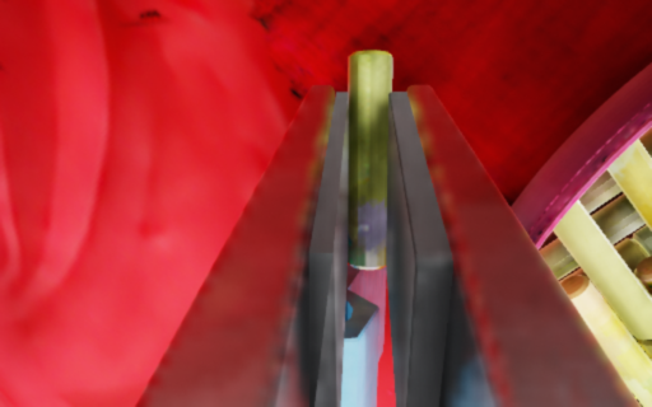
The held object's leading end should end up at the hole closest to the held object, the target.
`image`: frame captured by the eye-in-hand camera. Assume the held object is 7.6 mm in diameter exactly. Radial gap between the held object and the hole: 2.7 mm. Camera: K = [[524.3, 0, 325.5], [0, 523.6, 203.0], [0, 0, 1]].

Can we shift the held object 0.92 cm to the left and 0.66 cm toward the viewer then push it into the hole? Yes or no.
No. Tilt the held object's back end 9 degrees toward the viewer, pivoting on its leading end. Then make that move, and guide it straight in.
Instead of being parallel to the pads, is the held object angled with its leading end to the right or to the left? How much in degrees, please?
0 degrees
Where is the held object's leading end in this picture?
(368, 265)
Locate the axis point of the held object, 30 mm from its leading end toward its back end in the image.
(370, 95)
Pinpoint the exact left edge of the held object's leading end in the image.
(347, 265)
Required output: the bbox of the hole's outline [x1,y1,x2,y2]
[277, 293, 352, 329]
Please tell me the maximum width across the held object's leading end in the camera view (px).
42 px
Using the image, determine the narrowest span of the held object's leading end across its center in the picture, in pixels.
10 px
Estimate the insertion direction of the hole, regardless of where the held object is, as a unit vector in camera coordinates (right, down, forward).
[0.00, 0.96, 0.29]
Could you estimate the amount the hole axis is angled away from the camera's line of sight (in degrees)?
62 degrees
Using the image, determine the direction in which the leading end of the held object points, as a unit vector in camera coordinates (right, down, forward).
[0.00, 0.99, 0.13]
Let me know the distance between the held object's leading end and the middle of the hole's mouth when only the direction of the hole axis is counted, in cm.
0.55 cm
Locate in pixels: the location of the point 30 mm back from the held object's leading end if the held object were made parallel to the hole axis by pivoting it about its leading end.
(372, 95)
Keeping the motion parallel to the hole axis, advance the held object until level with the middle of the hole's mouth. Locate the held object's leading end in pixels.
(367, 293)
